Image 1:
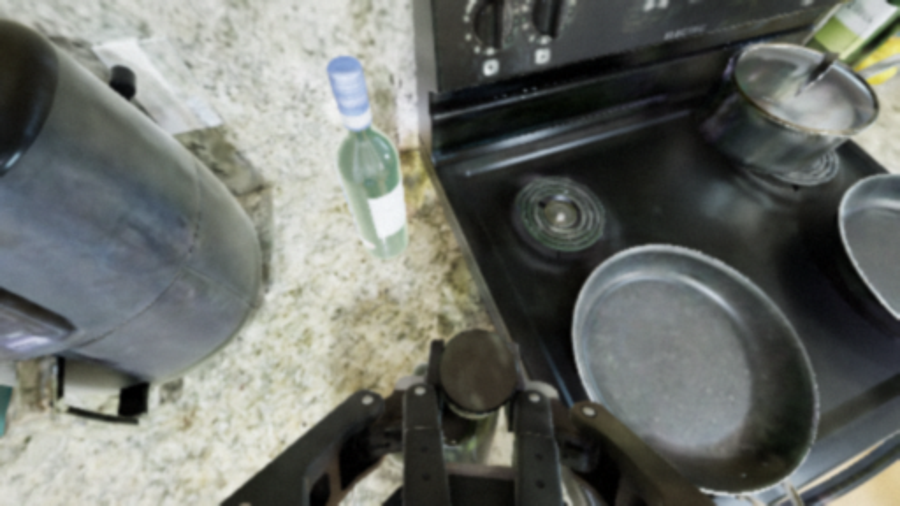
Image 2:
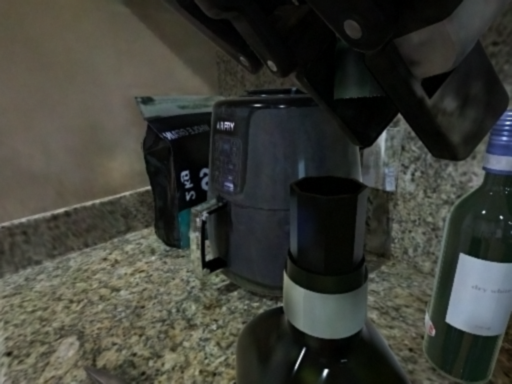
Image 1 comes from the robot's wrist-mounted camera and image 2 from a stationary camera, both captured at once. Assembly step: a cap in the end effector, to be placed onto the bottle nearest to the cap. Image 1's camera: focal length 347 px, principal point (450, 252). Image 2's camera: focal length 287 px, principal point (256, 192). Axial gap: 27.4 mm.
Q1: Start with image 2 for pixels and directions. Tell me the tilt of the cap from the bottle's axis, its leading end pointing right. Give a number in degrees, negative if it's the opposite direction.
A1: 1
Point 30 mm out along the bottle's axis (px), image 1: (458, 416)
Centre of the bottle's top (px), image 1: (454, 418)
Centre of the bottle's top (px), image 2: (327, 185)
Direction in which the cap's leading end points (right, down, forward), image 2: [0.04, 0.96, 0.27]
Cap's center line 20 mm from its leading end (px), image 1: (476, 375)
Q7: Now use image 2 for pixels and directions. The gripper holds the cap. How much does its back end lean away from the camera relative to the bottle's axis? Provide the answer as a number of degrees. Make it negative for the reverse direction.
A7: 3
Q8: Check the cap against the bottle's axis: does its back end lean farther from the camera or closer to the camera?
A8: Farther
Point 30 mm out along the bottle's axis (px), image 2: (331, 90)
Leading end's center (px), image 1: (473, 382)
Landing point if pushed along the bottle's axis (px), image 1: (468, 388)
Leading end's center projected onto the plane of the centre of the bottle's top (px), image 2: (378, 184)
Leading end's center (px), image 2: (387, 96)
